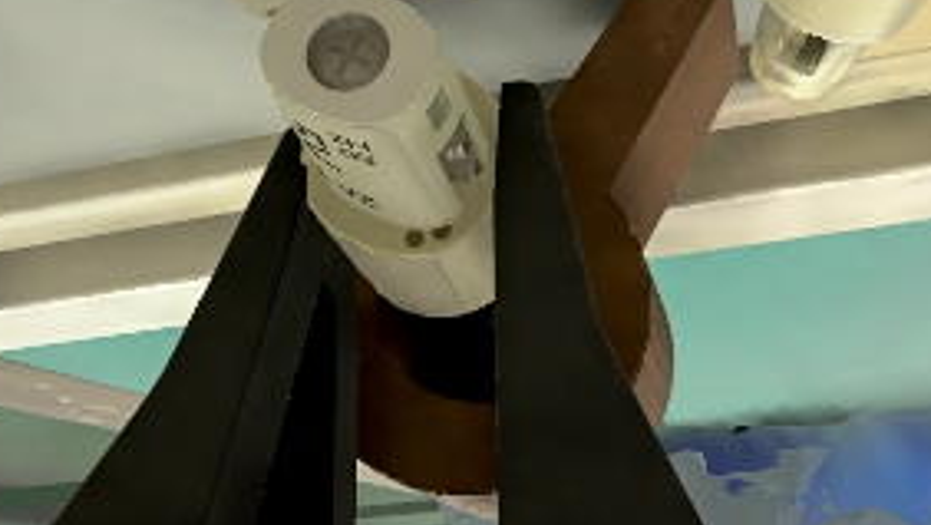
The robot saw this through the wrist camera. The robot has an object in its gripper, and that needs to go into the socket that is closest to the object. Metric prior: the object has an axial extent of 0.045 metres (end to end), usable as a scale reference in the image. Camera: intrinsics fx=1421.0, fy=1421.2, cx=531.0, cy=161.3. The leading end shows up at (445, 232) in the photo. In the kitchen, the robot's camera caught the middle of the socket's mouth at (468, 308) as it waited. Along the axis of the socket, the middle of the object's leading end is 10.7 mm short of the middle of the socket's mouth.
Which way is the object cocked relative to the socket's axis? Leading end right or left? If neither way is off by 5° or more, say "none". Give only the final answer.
none

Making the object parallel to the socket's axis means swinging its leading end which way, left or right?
right

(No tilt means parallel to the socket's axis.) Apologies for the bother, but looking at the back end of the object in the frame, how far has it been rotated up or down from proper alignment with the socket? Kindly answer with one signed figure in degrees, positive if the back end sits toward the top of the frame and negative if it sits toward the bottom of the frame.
+2°

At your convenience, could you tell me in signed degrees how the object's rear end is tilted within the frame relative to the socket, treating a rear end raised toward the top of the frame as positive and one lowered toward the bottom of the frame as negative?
+2°

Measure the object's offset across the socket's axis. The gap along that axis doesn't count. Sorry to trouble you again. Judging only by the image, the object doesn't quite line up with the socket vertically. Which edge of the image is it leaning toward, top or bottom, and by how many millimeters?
Top, 6 mm

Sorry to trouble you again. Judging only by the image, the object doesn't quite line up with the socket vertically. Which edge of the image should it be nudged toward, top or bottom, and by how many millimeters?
Bottom, 6 mm

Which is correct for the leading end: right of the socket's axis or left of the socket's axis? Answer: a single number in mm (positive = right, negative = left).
0

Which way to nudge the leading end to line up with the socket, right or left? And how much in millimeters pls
0 mm

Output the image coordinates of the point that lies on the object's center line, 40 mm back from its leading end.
(362, 77)

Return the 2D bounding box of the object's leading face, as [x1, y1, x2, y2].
[358, 149, 534, 319]

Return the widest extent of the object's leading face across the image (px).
178 px

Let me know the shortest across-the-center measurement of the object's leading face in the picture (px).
165 px

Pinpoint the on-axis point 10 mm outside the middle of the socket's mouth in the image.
(447, 287)

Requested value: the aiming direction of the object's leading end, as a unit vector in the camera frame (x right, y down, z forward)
[0.11, 0.36, 0.93]

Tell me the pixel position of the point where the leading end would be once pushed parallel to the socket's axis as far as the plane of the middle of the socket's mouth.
(467, 258)

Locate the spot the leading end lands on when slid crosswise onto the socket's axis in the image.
(446, 285)

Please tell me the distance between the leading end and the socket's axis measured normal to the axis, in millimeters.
6 mm
